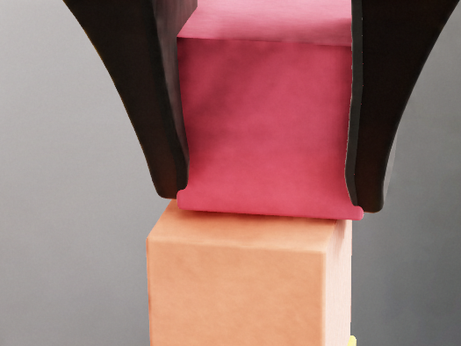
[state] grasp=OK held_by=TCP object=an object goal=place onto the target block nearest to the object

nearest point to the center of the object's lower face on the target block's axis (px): (251, 203)
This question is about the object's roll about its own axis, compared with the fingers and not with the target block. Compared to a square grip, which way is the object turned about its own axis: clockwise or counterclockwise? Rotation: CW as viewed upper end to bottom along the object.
counterclockwise
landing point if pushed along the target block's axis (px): (279, 188)
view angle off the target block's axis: 68°
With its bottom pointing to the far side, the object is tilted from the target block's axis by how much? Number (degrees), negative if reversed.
1
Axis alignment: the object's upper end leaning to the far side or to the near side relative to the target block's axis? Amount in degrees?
near side, 1°
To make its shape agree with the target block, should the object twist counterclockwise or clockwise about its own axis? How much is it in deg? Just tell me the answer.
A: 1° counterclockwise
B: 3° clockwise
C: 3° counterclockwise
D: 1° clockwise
B
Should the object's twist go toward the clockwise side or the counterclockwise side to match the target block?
clockwise
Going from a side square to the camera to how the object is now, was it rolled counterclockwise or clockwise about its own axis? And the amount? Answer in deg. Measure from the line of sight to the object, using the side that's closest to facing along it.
clockwise, 7°
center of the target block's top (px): (251, 209)
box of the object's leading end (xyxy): [174, 146, 376, 222]
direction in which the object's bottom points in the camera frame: [0.04, 0.88, 0.46]
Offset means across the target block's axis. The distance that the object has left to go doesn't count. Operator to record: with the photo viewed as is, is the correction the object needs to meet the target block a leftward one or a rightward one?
Leftward
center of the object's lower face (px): (279, 182)
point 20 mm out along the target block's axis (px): (251, 112)
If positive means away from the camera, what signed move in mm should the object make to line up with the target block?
-11.0 mm
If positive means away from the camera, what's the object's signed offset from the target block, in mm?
+11.0 mm
